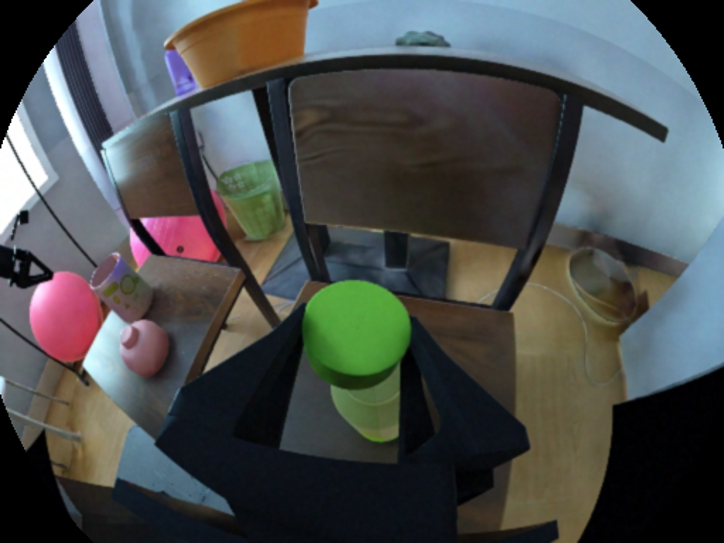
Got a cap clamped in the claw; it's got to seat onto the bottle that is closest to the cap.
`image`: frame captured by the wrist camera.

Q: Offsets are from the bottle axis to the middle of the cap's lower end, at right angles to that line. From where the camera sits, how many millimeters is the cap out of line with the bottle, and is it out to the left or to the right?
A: 7 mm, to the left
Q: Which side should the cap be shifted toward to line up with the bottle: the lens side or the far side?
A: the lens side
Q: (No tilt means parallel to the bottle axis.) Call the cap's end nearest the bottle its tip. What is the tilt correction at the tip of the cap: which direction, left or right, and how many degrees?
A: Right, 12°
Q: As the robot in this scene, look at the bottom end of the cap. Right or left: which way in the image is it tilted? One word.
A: left
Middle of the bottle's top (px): [373, 370]
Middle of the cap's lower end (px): [353, 344]
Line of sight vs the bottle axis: 18°
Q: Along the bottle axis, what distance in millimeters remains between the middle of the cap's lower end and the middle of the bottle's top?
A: Hard to tell at this size: probably 32 to 50 mm. A closer look would settle it.
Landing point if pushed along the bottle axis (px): [361, 369]
